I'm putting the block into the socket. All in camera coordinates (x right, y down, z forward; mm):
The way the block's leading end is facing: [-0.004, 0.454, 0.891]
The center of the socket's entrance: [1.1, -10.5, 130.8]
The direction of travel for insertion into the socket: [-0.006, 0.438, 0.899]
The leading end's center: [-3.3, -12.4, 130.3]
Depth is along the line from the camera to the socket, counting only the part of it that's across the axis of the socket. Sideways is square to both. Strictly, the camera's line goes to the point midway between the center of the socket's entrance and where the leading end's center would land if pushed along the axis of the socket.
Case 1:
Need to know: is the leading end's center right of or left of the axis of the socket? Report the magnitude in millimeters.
left, 4.5 mm

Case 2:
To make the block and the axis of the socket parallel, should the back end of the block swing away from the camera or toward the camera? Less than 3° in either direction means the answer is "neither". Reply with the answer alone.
neither

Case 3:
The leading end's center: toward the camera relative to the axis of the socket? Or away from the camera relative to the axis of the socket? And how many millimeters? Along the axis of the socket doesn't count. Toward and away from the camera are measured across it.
away, 1.5 mm
